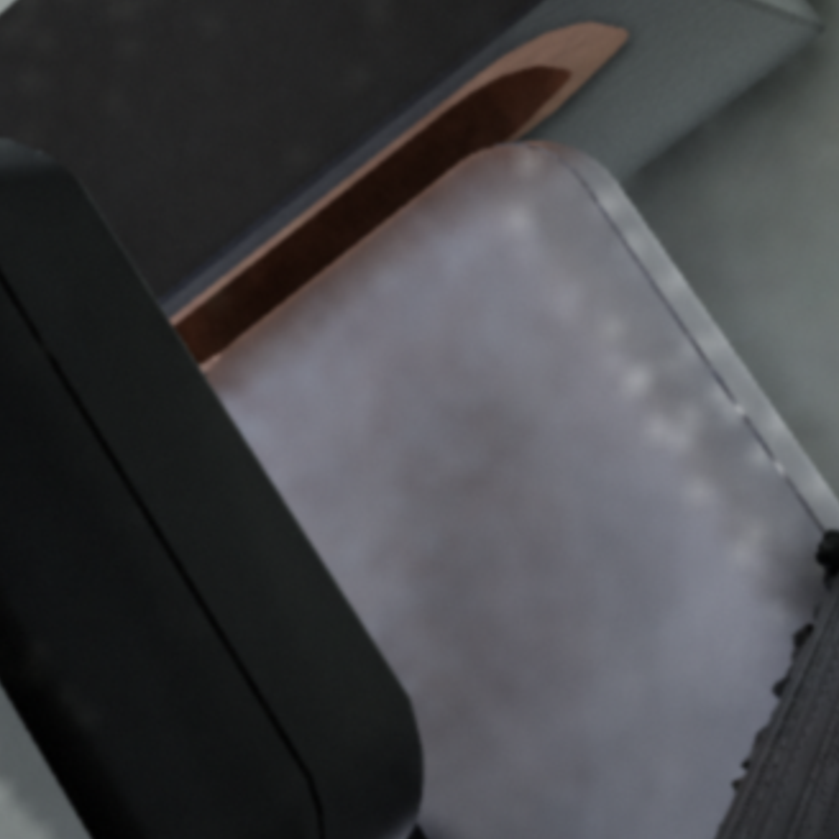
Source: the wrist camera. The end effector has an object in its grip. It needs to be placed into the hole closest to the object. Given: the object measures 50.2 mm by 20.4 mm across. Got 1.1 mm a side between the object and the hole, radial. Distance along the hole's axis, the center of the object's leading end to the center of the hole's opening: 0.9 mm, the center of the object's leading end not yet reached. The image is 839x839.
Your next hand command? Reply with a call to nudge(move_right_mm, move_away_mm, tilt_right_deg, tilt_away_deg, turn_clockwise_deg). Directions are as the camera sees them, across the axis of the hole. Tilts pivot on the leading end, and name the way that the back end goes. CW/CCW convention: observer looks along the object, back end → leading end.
nudge(0.2, -7.1, 0, 0, 3)
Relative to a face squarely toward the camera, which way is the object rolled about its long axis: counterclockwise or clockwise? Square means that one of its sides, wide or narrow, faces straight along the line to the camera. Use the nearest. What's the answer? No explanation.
counterclockwise
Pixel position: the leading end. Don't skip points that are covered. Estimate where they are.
(358, 251)
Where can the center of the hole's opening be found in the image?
(346, 228)
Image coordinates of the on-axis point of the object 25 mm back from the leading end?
(493, 463)
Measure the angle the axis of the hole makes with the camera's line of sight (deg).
77
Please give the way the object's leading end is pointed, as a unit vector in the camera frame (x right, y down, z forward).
[-0.52, -0.81, 0.29]
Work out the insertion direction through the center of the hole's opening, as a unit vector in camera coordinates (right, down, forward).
[-0.52, -0.80, 0.29]
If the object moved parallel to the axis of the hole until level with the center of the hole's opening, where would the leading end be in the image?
(353, 243)
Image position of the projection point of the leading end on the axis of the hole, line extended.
(351, 236)
